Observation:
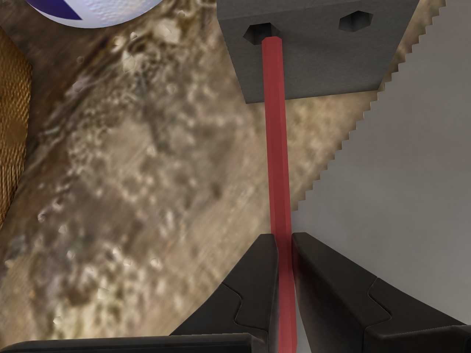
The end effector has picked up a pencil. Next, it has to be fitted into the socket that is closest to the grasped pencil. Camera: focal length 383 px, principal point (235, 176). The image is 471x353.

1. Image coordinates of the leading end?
(271, 40)

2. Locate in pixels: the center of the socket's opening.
(261, 34)

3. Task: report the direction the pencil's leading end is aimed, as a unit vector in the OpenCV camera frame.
[-0.05, -1.00, 0.04]

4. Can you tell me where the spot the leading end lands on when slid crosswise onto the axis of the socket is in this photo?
(262, 40)

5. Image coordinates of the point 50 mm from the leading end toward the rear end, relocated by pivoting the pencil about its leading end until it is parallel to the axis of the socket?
(283, 206)

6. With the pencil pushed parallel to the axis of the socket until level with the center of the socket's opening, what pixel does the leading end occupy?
(271, 33)

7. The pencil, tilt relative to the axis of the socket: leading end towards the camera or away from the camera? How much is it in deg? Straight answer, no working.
towards, 10.3 deg

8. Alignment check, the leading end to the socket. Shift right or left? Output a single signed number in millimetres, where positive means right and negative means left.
-2.9

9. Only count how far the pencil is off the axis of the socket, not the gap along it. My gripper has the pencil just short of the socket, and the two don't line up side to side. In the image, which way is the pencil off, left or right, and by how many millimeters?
Right, 2.9 mm

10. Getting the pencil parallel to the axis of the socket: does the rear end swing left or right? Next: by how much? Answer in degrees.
right, 1.2 deg

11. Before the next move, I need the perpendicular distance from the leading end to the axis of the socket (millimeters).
2.9 mm
